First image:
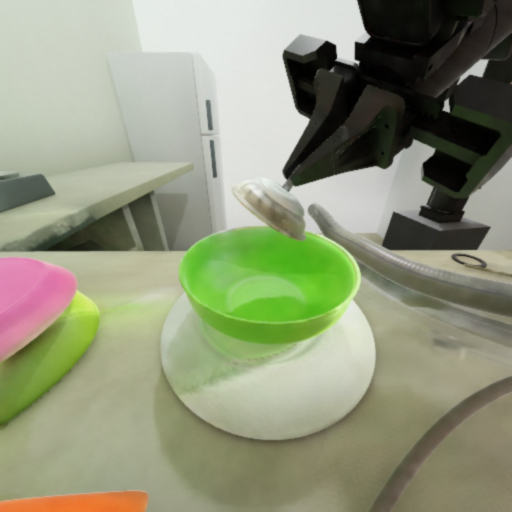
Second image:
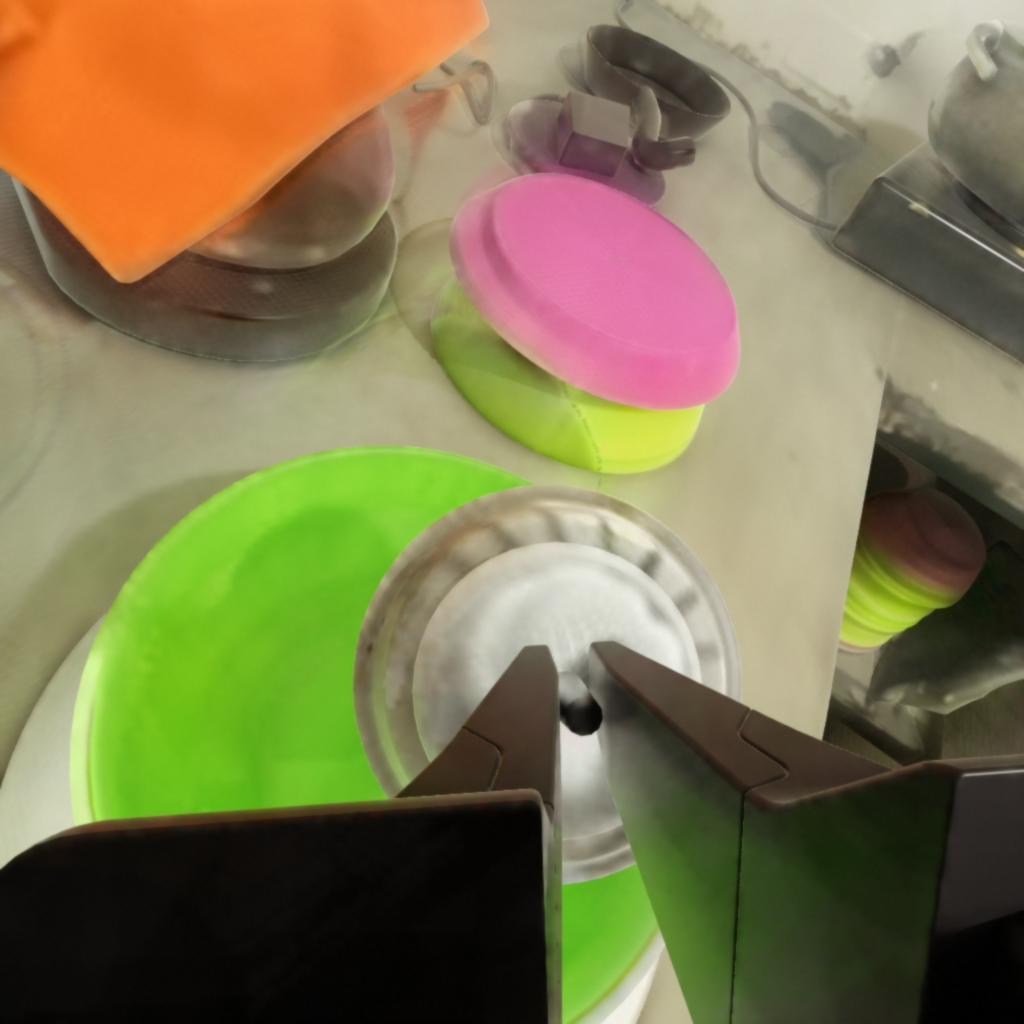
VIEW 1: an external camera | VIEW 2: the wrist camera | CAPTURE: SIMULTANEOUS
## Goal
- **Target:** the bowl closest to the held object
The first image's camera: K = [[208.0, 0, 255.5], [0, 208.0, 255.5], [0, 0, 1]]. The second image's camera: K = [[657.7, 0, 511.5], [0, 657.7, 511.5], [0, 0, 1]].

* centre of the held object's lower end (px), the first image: (269, 212)
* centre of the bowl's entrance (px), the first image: (268, 257)
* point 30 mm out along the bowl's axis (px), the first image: (269, 227)
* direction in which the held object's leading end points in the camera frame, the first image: [-0.55, 0.73, 0.41]
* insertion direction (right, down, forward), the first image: [0.00, 0.87, 0.50]
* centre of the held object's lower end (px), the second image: (549, 676)
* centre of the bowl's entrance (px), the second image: (436, 687)
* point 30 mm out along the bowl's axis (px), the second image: (472, 640)
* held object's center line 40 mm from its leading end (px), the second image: (577, 709)
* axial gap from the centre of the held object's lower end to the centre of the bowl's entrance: 38.1 mm
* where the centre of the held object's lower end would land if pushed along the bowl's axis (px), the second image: (491, 730)
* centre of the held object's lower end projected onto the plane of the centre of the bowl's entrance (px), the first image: (268, 248)

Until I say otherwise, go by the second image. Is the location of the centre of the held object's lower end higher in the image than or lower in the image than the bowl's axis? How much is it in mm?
lower, 9.4 mm

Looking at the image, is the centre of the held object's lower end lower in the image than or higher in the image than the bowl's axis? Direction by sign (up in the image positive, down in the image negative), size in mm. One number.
-9.4

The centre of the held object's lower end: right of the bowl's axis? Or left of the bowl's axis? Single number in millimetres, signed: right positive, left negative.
15.0

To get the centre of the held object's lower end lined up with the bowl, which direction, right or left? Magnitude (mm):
left, 15.0 mm

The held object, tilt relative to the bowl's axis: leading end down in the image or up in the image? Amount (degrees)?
up, 29°

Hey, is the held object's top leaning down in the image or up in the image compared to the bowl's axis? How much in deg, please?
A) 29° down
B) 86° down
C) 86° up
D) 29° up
A

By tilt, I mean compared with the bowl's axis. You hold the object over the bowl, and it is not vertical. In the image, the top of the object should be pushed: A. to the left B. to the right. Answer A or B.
B

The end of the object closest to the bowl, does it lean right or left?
It leans right.
